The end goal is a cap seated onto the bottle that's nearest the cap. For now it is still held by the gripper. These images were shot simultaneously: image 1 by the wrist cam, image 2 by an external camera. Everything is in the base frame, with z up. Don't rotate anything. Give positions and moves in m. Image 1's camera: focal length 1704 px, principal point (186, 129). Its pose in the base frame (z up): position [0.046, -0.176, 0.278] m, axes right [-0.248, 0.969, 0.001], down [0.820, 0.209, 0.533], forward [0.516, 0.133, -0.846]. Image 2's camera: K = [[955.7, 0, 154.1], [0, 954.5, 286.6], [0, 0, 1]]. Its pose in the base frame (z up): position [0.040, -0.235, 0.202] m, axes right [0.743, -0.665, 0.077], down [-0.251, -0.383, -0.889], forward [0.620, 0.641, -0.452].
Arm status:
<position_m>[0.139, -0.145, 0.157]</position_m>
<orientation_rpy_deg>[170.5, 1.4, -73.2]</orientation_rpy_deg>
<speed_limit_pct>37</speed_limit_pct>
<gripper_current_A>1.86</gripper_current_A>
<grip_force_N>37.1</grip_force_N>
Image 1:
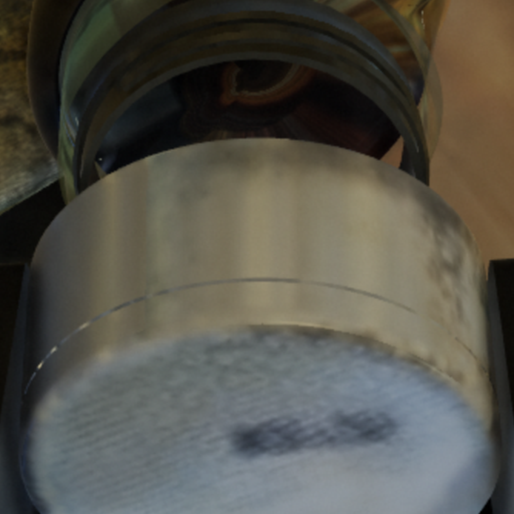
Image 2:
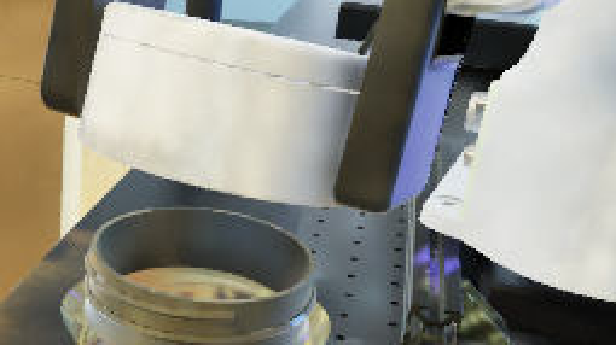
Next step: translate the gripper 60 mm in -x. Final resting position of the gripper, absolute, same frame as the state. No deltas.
[0.079, -0.145, 0.157]
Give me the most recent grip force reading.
37.1 N
